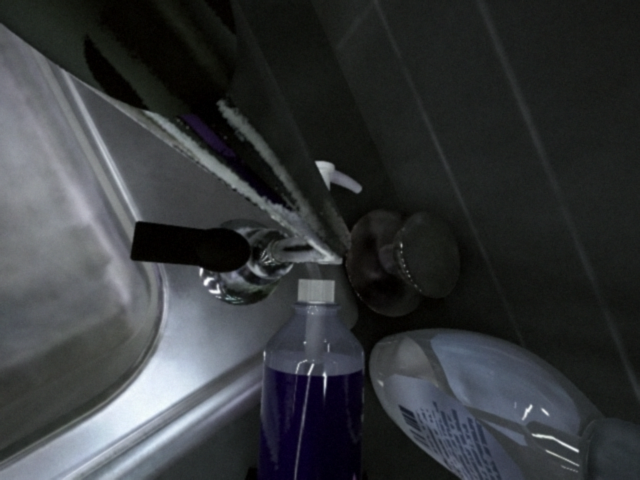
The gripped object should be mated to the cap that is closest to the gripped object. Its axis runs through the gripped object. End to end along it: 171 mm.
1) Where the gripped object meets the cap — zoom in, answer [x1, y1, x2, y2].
[240, 220, 440, 420]
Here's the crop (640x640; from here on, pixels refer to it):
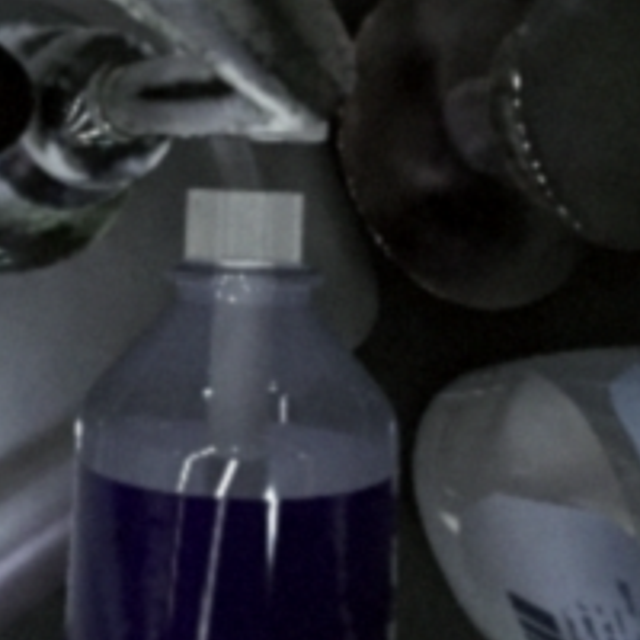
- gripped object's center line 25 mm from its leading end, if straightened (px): (240, 358)
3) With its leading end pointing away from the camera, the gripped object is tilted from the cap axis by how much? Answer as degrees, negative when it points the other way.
1
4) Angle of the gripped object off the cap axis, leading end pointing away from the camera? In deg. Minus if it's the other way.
1
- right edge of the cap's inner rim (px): (312, 140)
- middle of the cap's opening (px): (248, 137)
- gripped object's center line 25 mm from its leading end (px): (240, 359)
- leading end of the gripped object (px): (247, 191)
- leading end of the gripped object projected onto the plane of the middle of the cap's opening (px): (249, 137)
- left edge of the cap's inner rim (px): (184, 135)
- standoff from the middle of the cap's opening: 8 mm
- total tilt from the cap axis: 1°
